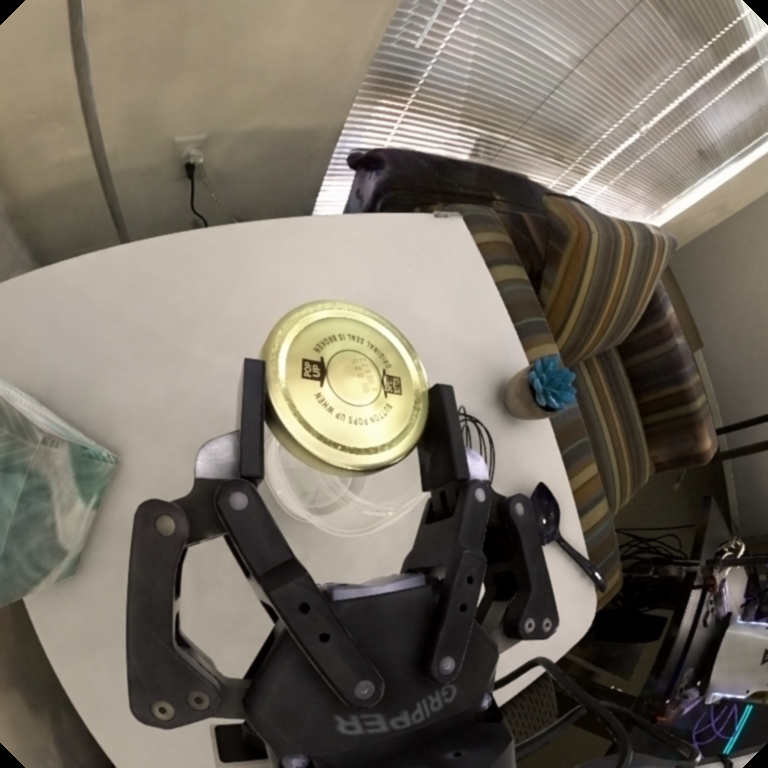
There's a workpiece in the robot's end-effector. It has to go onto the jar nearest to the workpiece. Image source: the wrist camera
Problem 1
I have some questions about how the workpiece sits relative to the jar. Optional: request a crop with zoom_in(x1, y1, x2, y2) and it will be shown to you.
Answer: zoom_in(140, 190, 540, 590)
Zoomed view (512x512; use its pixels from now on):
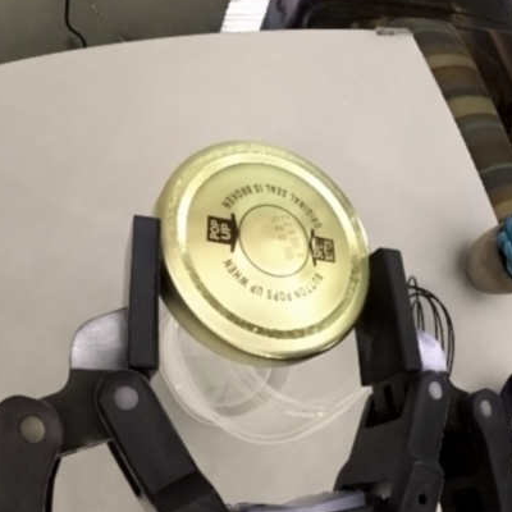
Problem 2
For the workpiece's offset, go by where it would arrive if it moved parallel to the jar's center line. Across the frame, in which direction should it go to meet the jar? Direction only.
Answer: right
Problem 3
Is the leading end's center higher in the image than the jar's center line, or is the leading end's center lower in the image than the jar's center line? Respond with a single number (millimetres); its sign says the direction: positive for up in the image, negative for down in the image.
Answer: 17
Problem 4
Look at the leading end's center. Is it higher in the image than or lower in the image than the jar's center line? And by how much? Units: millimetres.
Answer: 17 mm higher
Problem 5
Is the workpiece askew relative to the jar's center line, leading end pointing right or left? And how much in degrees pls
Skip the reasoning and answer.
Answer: 9° left
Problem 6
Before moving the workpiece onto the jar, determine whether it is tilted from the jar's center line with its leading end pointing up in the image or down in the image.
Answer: down
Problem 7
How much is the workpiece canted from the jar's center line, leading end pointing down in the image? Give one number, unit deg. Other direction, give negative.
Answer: 8
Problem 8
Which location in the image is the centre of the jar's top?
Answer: (318, 322)
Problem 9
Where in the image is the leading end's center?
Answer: (260, 253)
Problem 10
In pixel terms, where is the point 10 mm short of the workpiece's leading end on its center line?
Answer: (275, 239)
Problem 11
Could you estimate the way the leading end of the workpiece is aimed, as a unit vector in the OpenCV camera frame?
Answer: [-0.50, 0.39, 0.77]
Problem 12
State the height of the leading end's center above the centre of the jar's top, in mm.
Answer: 13
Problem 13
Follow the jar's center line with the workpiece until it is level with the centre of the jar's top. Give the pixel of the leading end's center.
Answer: (249, 264)
